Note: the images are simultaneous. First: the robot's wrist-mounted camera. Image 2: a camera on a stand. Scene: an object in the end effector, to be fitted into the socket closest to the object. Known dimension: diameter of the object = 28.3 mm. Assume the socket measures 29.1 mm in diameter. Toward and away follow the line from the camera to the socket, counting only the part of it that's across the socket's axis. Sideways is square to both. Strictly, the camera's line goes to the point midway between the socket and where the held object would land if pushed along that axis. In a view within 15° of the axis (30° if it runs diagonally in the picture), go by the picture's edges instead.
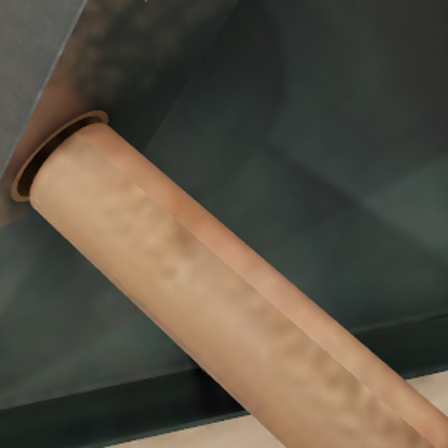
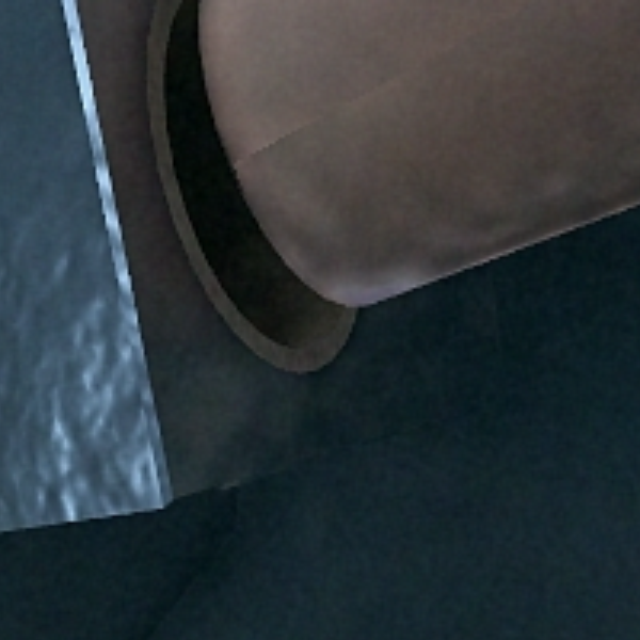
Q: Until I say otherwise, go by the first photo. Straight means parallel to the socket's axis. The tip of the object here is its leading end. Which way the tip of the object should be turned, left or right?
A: It should be turned to the right.
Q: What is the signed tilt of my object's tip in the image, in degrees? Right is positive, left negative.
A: -4°
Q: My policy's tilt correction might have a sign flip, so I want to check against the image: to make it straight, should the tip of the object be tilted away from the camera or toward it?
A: The tip should be tilted toward the camera.
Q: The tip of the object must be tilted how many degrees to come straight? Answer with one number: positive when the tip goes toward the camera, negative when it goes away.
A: +3°
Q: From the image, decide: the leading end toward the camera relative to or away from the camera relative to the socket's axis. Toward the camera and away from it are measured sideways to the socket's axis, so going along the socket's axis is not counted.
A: toward
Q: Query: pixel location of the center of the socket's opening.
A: (61, 156)
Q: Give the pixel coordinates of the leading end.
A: (68, 163)
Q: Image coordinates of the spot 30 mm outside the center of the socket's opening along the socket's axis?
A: (138, 236)
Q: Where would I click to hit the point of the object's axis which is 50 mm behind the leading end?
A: (211, 292)
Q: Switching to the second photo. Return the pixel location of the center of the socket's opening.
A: (272, 170)
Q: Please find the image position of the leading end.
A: (300, 133)
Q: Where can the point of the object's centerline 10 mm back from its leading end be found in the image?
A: (424, 67)
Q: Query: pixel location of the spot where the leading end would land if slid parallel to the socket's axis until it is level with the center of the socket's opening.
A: (261, 149)
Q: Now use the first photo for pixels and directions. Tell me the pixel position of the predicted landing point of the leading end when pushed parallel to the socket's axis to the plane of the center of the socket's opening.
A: (60, 154)
